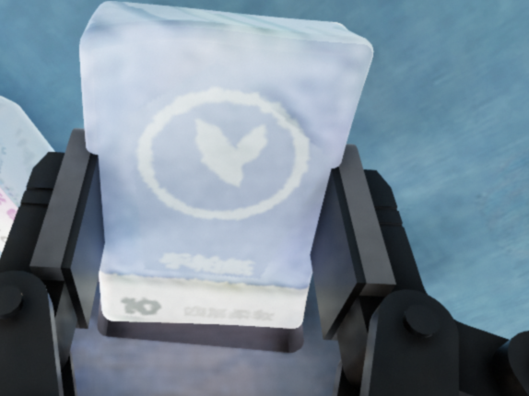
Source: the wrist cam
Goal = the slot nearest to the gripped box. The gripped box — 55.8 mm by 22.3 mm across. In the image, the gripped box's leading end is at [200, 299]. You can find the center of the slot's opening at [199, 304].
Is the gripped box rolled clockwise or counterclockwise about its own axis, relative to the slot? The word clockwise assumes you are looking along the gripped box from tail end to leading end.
Counterclockwise
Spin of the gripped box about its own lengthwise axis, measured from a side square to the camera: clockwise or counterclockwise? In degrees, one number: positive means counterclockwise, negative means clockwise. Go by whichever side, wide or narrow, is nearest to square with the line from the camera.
+3
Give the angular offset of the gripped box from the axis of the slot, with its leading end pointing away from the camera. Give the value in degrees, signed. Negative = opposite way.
-6
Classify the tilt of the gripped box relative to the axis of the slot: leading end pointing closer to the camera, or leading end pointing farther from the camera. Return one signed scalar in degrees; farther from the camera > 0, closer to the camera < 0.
-6
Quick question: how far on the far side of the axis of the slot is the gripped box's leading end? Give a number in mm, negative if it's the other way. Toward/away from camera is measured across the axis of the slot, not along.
-3.2
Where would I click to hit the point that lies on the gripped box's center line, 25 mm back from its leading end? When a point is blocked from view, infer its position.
[206, 229]
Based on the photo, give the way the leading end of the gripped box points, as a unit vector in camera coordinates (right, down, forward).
[-0.06, 0.82, 0.57]
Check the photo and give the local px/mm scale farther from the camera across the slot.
2.7
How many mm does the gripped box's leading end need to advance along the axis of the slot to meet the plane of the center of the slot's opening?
6.8 mm
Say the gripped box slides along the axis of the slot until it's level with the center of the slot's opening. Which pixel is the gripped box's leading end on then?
[199, 313]
